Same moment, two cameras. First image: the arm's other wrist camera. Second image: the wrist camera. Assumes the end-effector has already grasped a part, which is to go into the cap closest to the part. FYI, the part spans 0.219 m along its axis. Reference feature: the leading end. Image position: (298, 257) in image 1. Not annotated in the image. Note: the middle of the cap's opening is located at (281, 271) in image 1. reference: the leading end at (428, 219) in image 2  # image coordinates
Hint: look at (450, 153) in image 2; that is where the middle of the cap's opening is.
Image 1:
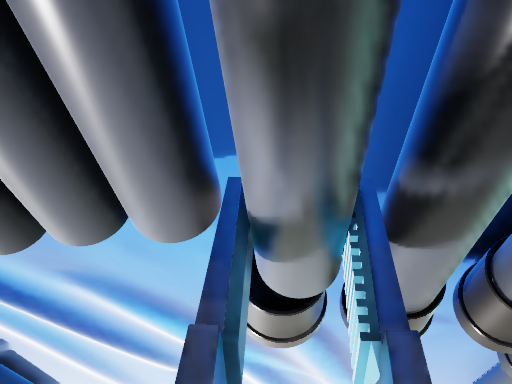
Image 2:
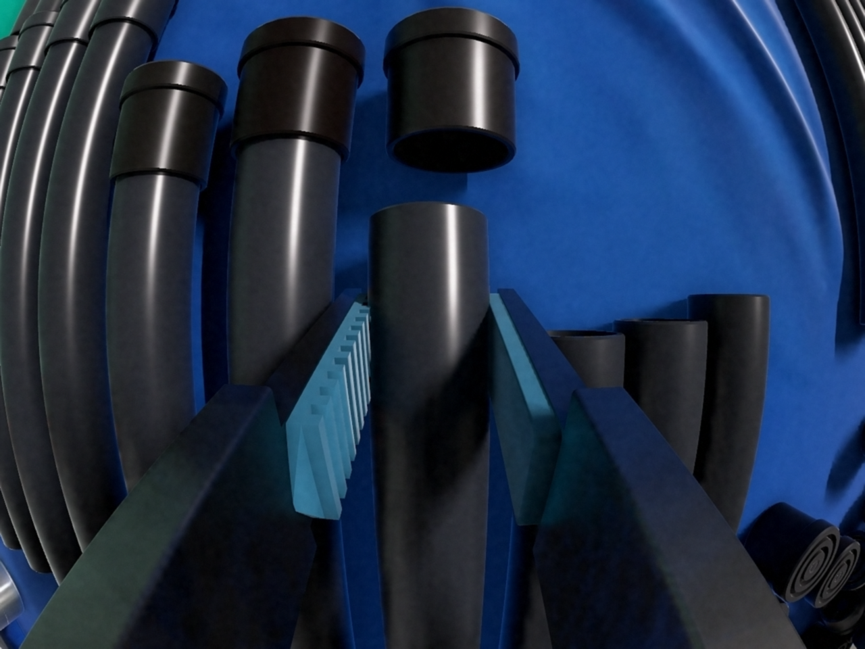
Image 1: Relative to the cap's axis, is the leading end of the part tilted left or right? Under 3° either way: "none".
none
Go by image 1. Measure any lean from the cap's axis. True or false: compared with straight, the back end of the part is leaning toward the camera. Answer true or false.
true
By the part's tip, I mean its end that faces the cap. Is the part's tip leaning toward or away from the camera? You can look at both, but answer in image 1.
It's leaning away from the camera.
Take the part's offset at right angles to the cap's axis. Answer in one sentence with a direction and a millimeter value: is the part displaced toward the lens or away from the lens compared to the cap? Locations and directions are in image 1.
It is displaced 2 mm toward the lens.
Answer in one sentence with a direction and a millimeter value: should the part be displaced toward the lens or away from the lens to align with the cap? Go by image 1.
It should be displaced 2 mm away from the lens.
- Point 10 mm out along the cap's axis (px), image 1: (282, 259)
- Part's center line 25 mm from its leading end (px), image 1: (299, 223)
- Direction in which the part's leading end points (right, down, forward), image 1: [0.06, 0.45, 0.89]
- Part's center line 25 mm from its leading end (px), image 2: (429, 338)
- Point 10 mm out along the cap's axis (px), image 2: (450, 195)
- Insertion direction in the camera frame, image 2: [0.02, -1.00, -0.06]
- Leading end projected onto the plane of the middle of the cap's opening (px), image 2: (429, 150)
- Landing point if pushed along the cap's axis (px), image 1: (296, 277)
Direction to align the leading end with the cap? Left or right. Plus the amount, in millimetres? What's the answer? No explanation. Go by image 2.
5 mm right
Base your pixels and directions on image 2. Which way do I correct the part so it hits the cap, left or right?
right
